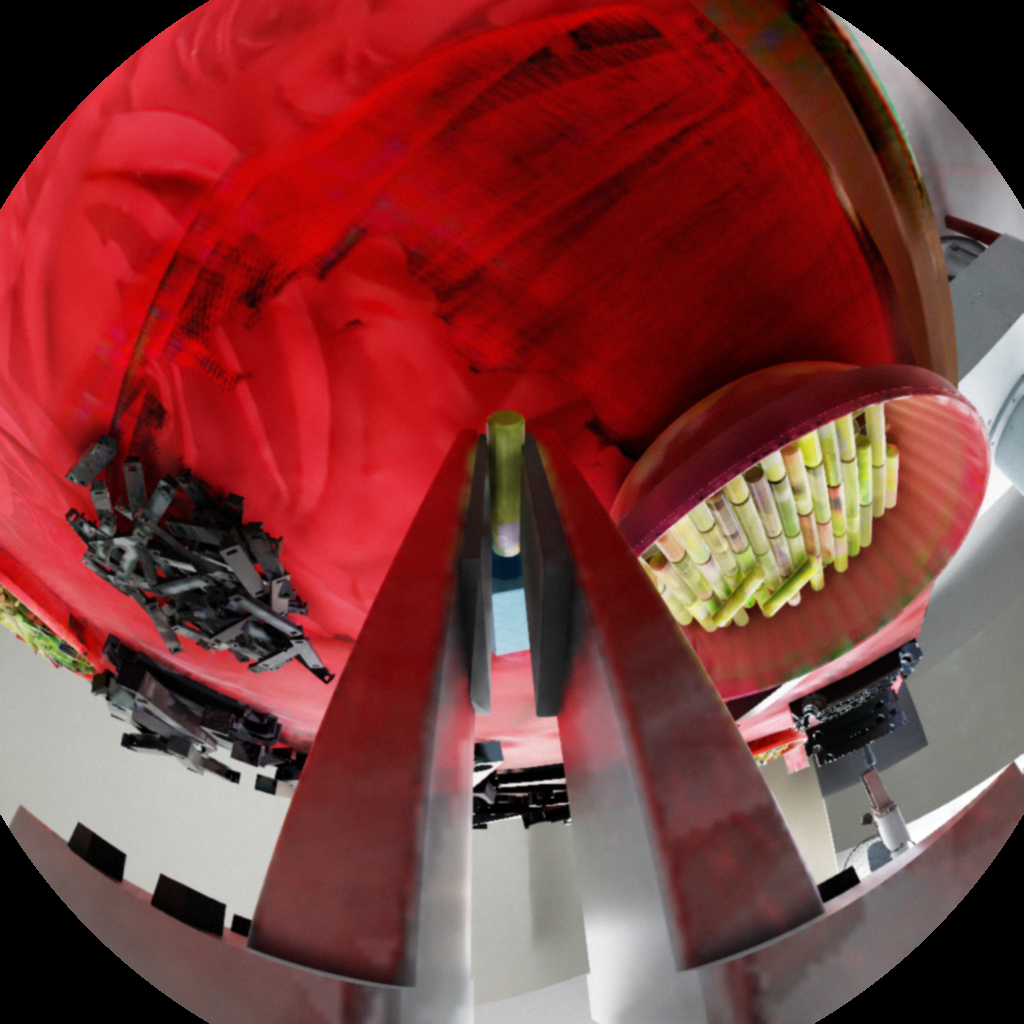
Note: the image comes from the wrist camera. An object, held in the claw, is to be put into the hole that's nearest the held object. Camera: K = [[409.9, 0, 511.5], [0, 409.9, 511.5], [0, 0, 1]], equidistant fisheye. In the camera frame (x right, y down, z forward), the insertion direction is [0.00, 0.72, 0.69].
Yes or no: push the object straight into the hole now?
Yes. It's lined up and straight, so push it straight in.
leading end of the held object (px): (507, 547)
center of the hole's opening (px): (506, 559)
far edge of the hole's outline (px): (506, 540)
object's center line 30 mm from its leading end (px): (505, 447)
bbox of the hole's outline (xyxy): [481, 540, 531, 580]
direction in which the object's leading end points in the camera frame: [0.00, 0.74, 0.68]
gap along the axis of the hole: 2.5 mm
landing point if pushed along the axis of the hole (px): (507, 554)
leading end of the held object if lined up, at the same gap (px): (506, 553)
